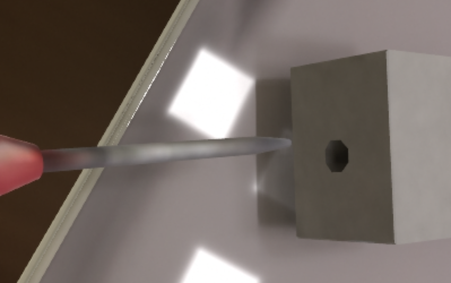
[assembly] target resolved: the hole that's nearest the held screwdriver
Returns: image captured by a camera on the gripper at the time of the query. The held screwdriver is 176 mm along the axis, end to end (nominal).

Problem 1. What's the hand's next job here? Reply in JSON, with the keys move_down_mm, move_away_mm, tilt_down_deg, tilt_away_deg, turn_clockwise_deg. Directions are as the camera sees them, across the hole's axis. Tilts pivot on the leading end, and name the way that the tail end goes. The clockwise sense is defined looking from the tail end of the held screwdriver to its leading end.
{"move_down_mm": 4.9, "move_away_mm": 1.4, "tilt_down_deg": -3, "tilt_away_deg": 1, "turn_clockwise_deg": 0}
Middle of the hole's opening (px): [335, 156]
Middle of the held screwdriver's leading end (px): [289, 142]
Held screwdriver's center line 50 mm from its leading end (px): [173, 151]
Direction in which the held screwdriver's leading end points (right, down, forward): [0.77, -0.05, 0.63]
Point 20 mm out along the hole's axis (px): [297, 156]
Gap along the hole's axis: 25.0 mm
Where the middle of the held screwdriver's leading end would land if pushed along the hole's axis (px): [338, 142]
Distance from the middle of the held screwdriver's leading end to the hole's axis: 5.1 mm
